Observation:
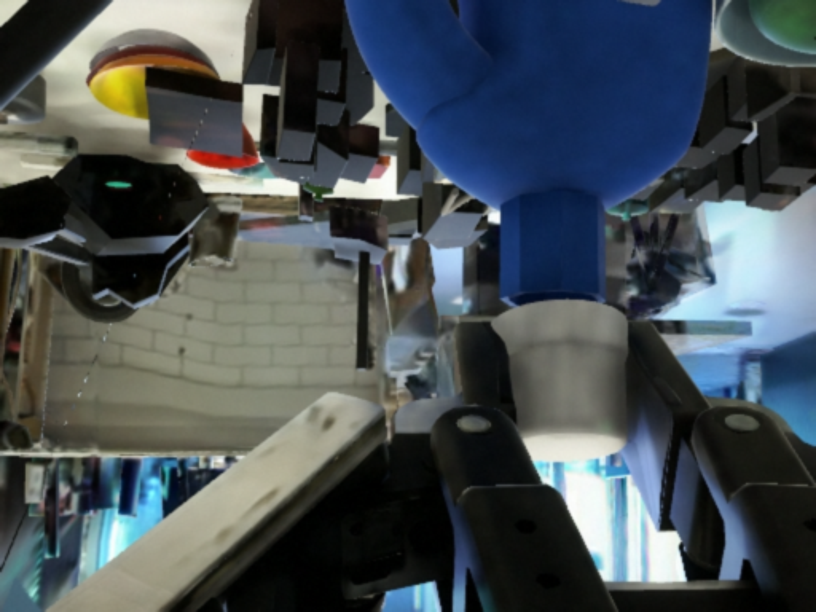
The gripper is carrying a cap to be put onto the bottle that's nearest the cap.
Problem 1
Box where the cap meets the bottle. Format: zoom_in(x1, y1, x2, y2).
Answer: zoom_in(400, 220, 700, 520)
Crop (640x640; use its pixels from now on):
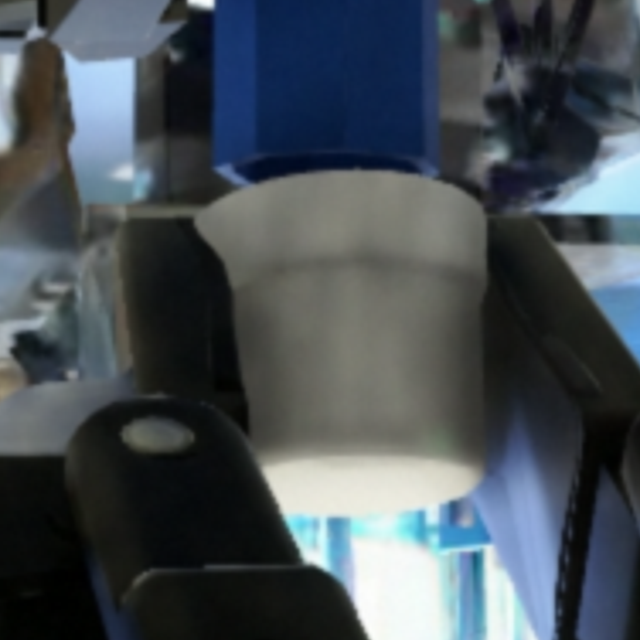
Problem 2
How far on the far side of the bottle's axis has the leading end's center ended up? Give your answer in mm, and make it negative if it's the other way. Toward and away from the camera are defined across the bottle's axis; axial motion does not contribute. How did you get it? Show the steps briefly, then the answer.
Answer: Leading end at [335, 228], bottle at [326, 171]
Gap along the axis ≈ 5.9 mm
Pushed straight on, it lands at [334, 161]
Its miss has a component of 10.3 px to the near side
Scale that way ≈ 2.2 px/mm
Offset = 10.3 / 2.2 = 4.7 mm
Answer: -4.7
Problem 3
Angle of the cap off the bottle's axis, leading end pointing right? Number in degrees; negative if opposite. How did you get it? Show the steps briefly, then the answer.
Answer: Leading end at [335, 228]
20 mm back along its center line: [350, 452]
If it were straight, that would be at [336, 461]
The difference has a component of 13.1 px right
At about 12.16 px/mm, that's 13.1 / 12.16 = 1.1 mm
Its back end leans asin(1.1 / 20) = 3° that way, so its leading end points left
Answer: -3
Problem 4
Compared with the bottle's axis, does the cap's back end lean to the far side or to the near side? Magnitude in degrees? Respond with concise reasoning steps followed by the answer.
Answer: If it were straight, the cap would be seen about 81° from end-on
It's seen about 68° from end-on
Its back end leans 81 - 68 = 13° to the near side, so its leading end points to the far side
Answer: 13° to the near side
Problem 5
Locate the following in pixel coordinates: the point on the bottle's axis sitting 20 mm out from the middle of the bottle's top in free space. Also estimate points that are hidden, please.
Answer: [328, 395]
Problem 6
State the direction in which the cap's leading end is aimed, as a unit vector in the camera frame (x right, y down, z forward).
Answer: [0.01, -0.91, 0.40]
